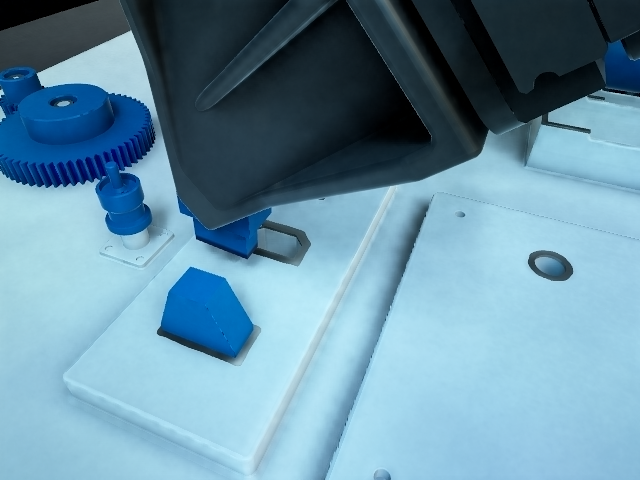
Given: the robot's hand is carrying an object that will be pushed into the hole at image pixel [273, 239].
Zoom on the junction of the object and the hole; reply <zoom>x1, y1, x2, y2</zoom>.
<zoom>100, 100, 380, 380</zoom>
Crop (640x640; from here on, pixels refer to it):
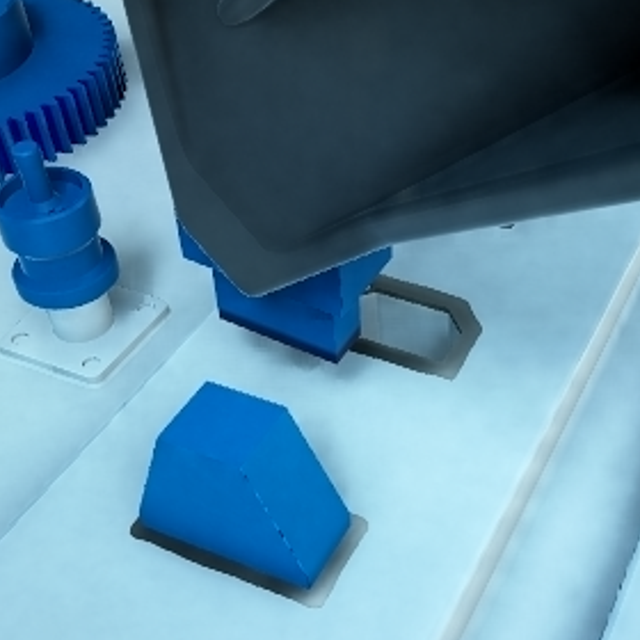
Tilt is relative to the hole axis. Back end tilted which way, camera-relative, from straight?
Toward the camera.
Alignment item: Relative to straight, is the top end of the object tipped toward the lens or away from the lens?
The top end is tipped 3° toward the lens.
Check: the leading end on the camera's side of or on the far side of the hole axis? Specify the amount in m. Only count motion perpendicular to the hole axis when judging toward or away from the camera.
camera's side, 0.0077 m
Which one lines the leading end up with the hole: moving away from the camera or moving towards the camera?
away
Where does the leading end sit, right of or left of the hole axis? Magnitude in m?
left, 0.0129 m
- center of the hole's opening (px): [395, 319]
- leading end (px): [294, 321]
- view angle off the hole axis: 48 degrees
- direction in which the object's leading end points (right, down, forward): [-0.08, 0.71, 0.70]
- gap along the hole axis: 0.0085 m
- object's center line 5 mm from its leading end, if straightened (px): [289, 290]
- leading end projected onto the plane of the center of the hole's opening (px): [301, 370]
